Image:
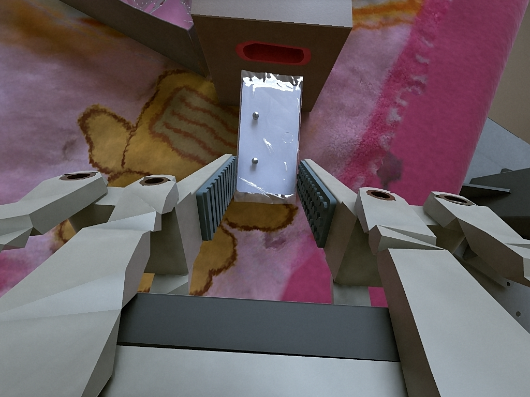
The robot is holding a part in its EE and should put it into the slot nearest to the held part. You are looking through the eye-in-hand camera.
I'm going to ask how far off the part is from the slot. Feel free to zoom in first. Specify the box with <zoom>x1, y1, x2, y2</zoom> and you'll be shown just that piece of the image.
<zoom>110, 0, 420, 310</zoom>
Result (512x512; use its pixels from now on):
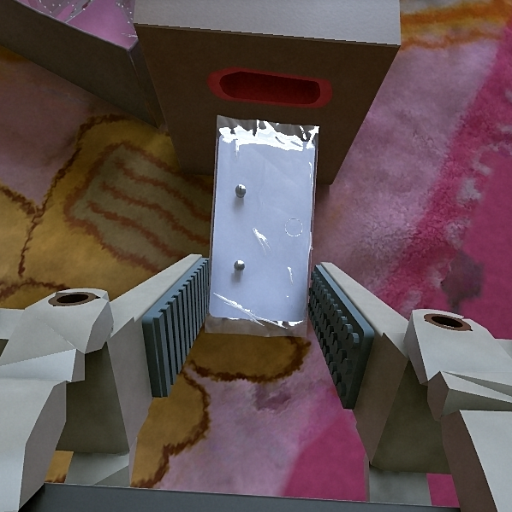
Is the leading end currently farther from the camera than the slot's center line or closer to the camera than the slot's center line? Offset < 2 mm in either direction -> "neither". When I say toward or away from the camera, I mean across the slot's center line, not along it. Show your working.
Leading end at [268, 120], slot at [270, 88]
Gap along the axis ≈ 21.8 mm
Pushed straight in, it lands at [270, 69]
Its miss has a component of 18.6 px closer to the camera
Scale that way ≈ 2.61 px/mm
Offset = 18.6 / 2.61 = 7.1 mm
Final answer: closer
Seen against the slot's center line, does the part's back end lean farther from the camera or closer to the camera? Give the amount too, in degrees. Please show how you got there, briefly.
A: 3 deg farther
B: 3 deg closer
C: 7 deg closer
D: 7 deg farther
If it were straight, the part would be seen about 45° from end-on
It's seen about 52° from end-on
Its back end leans 52 - 45 = 7° farther from the camera, so its leading end points closer to the camera
Final answer: D
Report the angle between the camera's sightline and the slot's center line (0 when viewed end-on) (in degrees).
41 deg
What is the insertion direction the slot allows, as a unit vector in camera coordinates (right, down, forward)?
[0.04, -0.99, 0.13]
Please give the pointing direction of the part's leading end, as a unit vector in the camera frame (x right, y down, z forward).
[0.06, -1.00, 0.00]
